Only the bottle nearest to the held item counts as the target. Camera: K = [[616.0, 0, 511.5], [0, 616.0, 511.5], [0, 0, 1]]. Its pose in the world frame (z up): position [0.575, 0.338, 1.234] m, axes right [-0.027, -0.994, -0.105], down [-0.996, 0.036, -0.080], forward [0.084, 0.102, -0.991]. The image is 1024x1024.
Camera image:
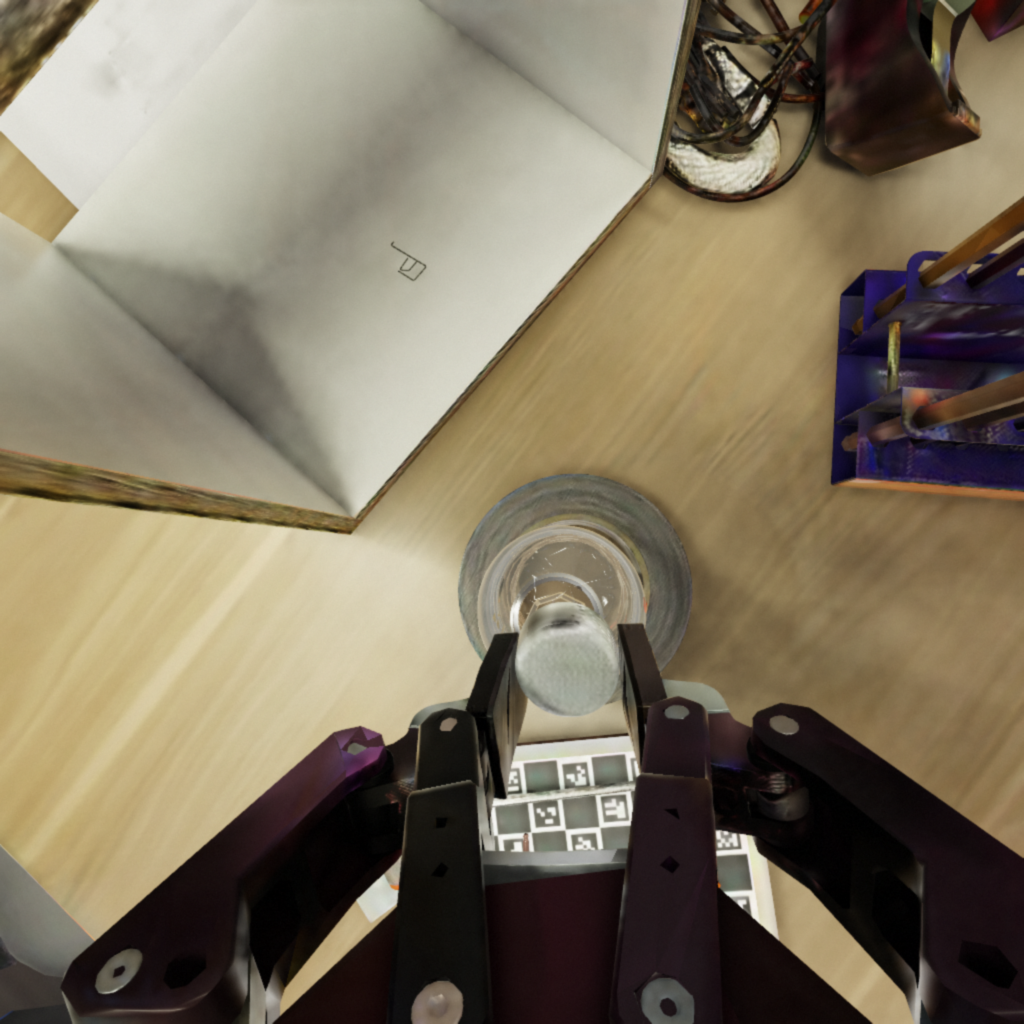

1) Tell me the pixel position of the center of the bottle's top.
(558, 628)
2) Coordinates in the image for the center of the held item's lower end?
(567, 648)
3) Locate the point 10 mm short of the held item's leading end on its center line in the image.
(565, 667)
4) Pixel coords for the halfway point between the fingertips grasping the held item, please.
(569, 660)
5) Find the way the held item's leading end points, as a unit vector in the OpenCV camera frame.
[0.12, -0.27, 0.96]
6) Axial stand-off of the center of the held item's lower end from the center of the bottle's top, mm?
Can't tell exactly when looking along the axis: probably 15 to 35 mm. A look from the side would settle it.
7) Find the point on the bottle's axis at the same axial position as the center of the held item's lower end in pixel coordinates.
(556, 638)
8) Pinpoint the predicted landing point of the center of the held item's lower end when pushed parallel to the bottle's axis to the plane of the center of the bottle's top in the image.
(568, 637)
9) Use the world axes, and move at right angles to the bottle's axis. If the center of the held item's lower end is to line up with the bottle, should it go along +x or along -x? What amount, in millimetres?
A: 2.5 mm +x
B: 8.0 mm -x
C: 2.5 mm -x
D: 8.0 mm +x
A
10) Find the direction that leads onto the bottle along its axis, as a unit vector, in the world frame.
[0.00, 0.00, -1.00]
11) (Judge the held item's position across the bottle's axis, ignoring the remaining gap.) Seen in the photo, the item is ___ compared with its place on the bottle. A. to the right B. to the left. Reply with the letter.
A
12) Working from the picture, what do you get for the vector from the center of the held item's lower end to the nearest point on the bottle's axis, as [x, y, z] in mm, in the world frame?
[2.5, 2.8, 0.0]
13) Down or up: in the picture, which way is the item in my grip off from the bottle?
down
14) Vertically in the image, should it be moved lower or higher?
Higher
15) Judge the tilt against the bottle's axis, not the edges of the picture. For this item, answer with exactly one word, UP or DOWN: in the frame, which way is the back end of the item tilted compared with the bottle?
DOWN
